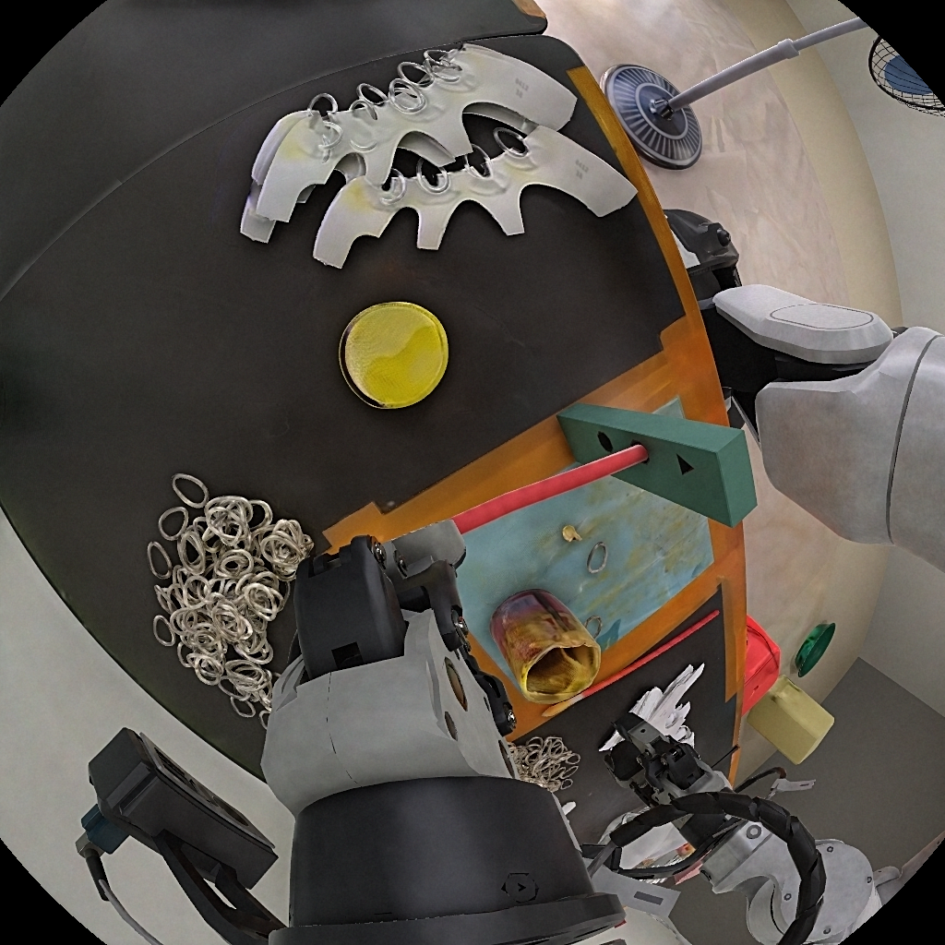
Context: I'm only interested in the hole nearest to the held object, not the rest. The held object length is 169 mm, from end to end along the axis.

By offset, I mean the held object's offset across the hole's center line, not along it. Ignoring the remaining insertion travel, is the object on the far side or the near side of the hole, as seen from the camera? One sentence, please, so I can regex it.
It is on the near side.
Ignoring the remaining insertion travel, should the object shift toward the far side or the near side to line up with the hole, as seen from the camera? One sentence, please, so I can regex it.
It should shift toward the far side.
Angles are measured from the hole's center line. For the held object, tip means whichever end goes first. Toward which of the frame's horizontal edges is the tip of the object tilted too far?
Toward the bottom edge
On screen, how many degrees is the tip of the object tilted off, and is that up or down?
6.8°, down
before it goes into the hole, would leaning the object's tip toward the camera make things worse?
no
